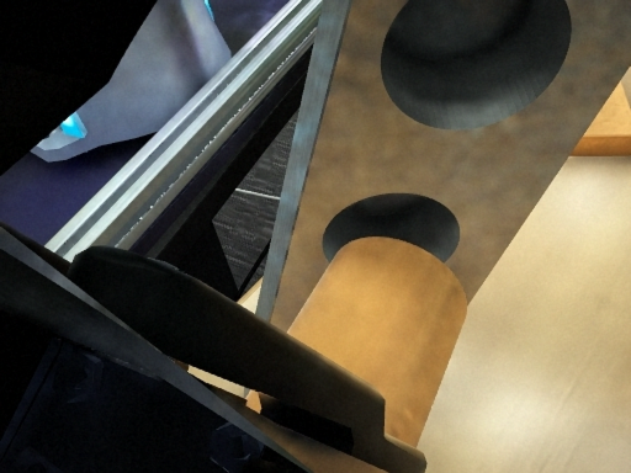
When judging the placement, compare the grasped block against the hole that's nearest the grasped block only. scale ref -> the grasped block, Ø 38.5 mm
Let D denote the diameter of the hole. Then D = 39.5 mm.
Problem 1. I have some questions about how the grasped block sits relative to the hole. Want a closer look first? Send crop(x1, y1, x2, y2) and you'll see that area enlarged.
crop(240, 120, 550, 430)
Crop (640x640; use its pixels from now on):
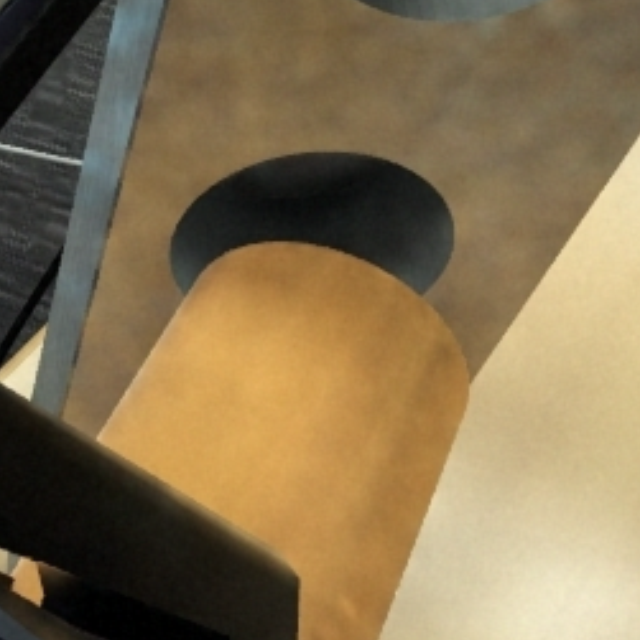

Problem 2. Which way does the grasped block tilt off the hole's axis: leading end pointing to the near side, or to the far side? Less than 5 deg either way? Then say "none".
Far side

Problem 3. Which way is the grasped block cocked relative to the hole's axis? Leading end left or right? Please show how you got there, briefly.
Leading end at (324, 352)
20 mm back along its center line: (266, 469)
If it were straight, that would be at (340, 490)
The difference has a component of 71.6 px left
At about 8.5 px/mm, that's 71.6 / 8.5 = 8.4 mm
Its rear end leans asin(8.4 / 20) = 25° that way, so its leading end points right
=> Right

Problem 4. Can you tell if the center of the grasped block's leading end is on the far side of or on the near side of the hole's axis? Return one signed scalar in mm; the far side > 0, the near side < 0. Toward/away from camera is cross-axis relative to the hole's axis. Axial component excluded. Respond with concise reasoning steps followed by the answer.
Leading end at (324, 352), hole at (311, 252)
Gap along the axis ≈ 17.0 mm
Pushed straight in, it lands at (312, 251)
Its miss has a component of 0.7 px to the near side
Scale that way ≈ 4.65 px/mm
Offset = 0.7 / 4.65 = 0.2 mm
=> -0.2

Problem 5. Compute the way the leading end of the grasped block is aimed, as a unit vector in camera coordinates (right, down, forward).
[0.43, -0.64, 0.64]

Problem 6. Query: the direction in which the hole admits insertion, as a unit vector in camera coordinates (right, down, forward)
[-0.01, -0.76, 0.65]
